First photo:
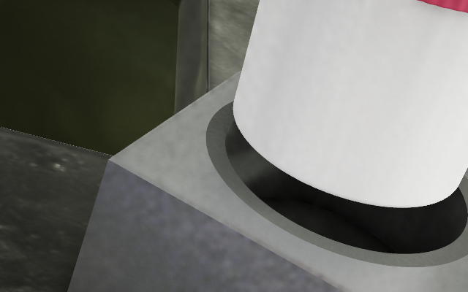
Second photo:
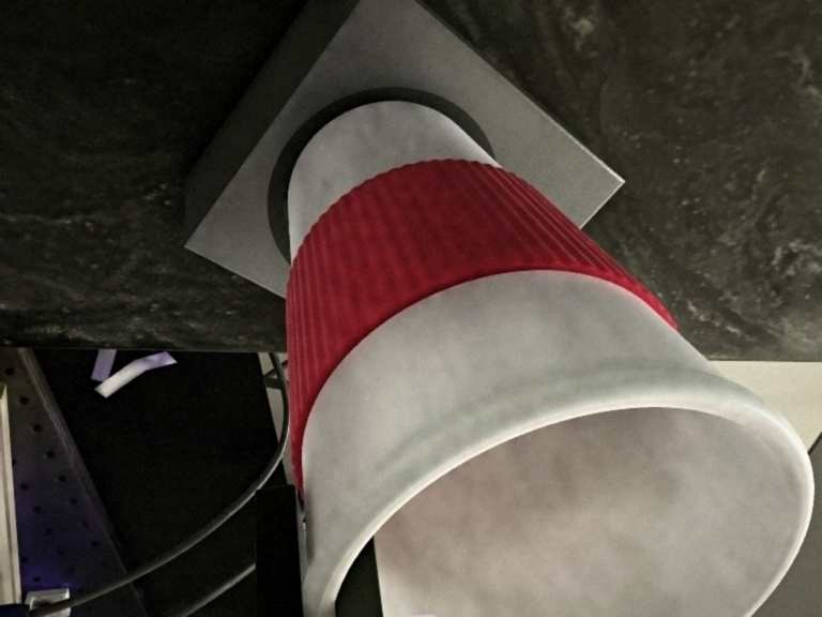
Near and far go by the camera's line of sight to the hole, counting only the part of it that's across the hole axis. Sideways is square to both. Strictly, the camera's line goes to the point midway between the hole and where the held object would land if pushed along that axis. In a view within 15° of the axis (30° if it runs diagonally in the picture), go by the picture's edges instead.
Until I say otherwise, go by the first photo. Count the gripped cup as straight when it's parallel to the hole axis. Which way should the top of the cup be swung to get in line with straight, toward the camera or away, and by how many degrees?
Toward the camera, 1.7°
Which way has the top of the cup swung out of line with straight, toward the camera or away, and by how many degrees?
Away from the camera, 1.7°
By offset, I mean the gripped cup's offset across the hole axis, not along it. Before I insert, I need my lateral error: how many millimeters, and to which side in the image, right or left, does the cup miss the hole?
3.8 mm, left
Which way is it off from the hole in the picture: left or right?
Left
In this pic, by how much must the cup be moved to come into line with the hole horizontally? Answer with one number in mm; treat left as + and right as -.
-3.8 mm
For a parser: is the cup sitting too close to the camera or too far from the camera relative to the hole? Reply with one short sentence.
It is too far from the camera.
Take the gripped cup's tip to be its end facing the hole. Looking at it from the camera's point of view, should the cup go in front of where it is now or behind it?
front
